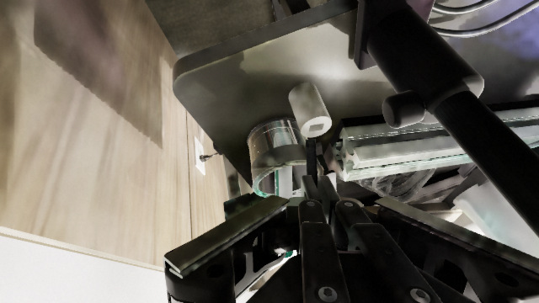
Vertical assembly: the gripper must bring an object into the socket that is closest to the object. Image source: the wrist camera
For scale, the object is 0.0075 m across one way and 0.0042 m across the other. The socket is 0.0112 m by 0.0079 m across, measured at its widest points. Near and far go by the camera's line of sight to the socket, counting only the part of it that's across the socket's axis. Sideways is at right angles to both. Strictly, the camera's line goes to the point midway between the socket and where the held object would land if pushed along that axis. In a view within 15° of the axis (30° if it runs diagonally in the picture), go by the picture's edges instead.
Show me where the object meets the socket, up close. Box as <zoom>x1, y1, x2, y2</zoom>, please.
<zoom>250, 100, 350, 200</zoom>
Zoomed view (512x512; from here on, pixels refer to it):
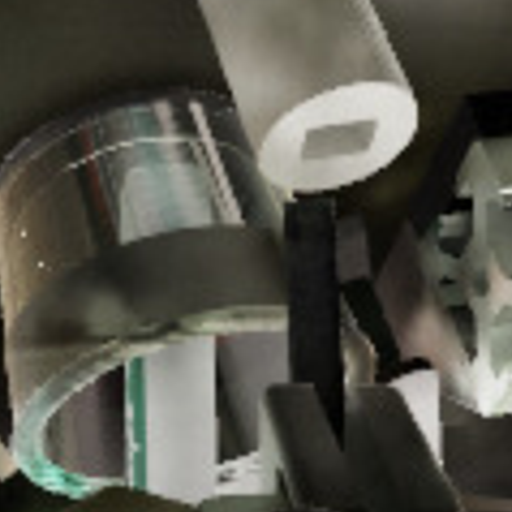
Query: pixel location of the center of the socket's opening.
[338, 140]
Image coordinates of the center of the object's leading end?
[308, 204]
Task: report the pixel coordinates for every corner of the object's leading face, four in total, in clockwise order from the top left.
[282, 199], [333, 195], [334, 209], [284, 212]
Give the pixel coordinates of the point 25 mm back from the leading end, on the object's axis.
[316, 362]
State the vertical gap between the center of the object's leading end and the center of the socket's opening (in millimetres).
7.2 mm
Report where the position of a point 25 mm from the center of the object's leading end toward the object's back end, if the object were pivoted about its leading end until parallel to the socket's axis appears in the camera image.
[362, 348]
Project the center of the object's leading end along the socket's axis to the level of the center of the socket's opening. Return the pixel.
[294, 166]
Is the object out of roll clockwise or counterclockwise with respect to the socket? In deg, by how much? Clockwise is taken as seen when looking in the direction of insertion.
Hard to tell from this view: somewhere between 8° counterclockwise and 43° counterclockwise. A closer look or another angle would help.
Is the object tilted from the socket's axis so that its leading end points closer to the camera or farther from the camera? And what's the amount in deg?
Closer, 2°
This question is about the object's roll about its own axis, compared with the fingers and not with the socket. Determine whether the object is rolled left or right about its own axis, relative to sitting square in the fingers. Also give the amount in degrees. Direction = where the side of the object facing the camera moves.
Hard to tell from this view: somewhere between 42° left and 7° left. A closer look or another angle would help.
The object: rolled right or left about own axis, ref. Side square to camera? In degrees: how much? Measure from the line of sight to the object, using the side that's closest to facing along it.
Unclear from this view: somewhere between 29° left and 7° right. I'd look again from closer, or from another side.
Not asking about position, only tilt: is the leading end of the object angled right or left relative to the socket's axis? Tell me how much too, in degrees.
Right, 16°
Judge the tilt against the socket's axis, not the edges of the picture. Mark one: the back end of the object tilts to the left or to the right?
left
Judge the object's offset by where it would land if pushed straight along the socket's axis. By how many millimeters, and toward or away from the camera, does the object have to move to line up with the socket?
2.2 mm toward the camera.
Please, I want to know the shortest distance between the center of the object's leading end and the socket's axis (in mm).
7.8 mm
